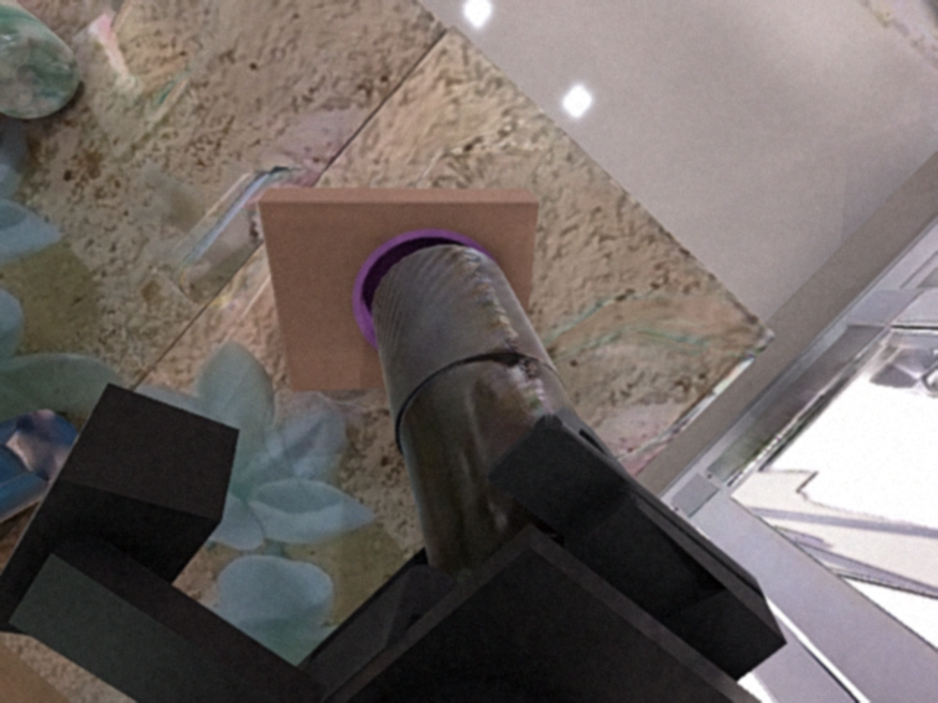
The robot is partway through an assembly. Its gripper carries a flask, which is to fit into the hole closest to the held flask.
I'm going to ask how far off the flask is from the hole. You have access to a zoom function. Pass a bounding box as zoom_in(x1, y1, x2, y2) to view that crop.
zoom_in(190, 80, 690, 580)
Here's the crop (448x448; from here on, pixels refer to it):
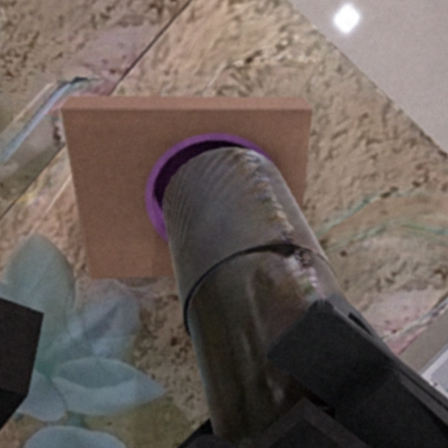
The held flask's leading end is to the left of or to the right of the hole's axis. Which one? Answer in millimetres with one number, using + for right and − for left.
6
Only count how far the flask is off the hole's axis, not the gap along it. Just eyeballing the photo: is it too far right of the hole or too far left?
It's too far right.
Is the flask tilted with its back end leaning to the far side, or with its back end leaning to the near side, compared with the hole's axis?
Far side
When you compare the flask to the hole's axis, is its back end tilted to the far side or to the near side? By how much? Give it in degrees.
Far side, 7 degrees
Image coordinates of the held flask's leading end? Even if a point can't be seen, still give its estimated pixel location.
(225, 204)
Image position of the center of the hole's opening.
(215, 200)
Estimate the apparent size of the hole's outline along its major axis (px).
125 px
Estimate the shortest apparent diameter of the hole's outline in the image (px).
112 px
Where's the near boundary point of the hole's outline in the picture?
(206, 140)
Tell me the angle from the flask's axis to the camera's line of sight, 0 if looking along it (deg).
34 degrees
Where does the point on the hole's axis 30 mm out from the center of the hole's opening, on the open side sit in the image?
(218, 222)
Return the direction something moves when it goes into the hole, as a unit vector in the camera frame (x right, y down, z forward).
[-0.12, -0.52, 0.85]
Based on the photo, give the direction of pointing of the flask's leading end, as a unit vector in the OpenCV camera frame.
[-0.23, -0.59, 0.77]
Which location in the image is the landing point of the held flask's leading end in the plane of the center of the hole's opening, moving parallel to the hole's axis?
(224, 198)
